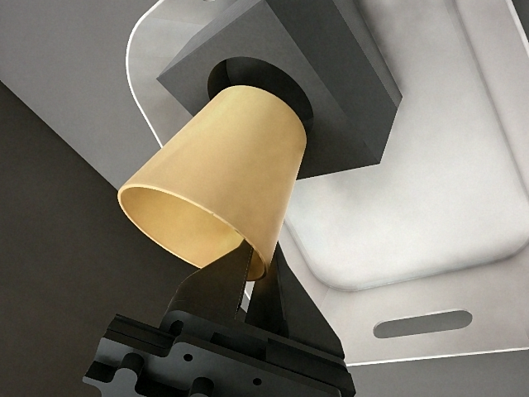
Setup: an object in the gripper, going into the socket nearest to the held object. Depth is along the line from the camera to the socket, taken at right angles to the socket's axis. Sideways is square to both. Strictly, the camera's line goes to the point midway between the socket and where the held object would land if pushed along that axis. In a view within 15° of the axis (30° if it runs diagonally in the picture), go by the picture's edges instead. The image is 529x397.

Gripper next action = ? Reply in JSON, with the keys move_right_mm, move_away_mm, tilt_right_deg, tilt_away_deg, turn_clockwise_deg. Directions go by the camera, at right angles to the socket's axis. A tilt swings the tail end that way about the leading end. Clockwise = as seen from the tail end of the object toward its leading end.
{"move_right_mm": -5.5, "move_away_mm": -5.1, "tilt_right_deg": 1, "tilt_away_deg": 0, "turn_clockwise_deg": 0}
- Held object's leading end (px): x=259, y=126
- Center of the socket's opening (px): x=258, y=108
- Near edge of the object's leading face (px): x=278, y=95
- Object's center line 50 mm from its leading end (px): x=218, y=194
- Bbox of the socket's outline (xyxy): [207, 56, 313, 149]
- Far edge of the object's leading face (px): x=244, y=150
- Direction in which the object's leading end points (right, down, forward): [0.40, -0.77, 0.49]
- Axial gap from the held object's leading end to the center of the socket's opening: 6.9 mm
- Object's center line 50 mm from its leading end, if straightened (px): x=219, y=195
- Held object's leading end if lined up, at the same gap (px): x=253, y=116
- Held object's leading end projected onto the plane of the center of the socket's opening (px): x=264, y=118
